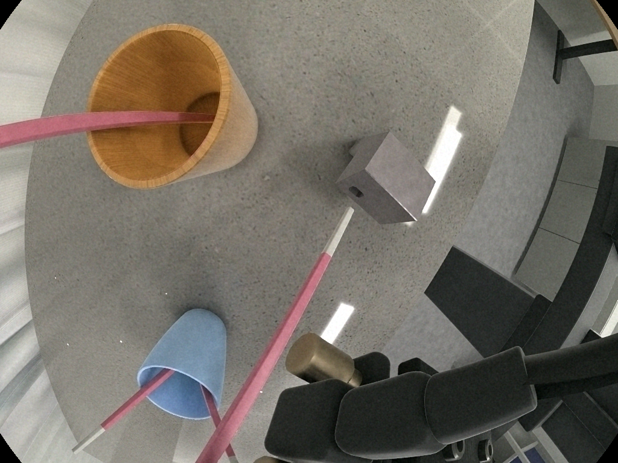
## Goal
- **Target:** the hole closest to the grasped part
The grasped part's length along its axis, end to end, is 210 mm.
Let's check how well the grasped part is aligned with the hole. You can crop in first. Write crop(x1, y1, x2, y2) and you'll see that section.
crop(300, 150, 400, 250)
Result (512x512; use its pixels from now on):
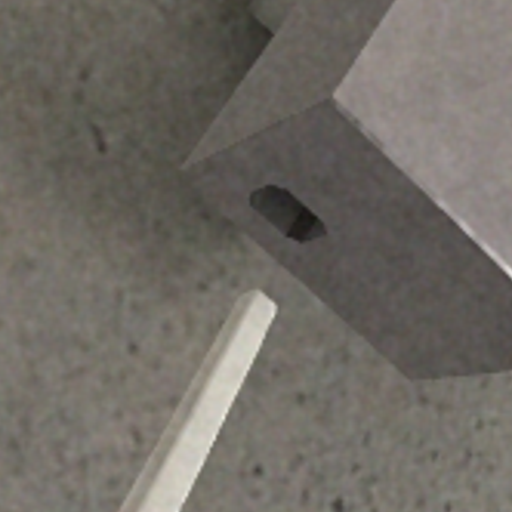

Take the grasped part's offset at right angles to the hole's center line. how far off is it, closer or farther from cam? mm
closer, 3.8 mm

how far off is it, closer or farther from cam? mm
closer, 3.8 mm

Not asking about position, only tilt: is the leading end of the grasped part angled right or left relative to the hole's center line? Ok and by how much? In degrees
4.3° left

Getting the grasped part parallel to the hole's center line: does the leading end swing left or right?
Right

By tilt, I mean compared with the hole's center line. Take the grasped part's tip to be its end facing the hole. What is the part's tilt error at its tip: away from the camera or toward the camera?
The tip is off by 15.6° away from the camera.

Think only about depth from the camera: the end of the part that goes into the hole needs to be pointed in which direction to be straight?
Toward the camera
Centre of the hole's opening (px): (286, 214)
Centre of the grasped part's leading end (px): (260, 299)
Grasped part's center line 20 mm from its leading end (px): (201, 411)
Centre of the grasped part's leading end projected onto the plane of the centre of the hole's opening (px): (313, 216)
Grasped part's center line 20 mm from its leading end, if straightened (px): (181, 419)
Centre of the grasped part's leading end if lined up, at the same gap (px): (233, 294)
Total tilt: 16.1°
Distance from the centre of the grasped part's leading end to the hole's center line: 0.0051 m
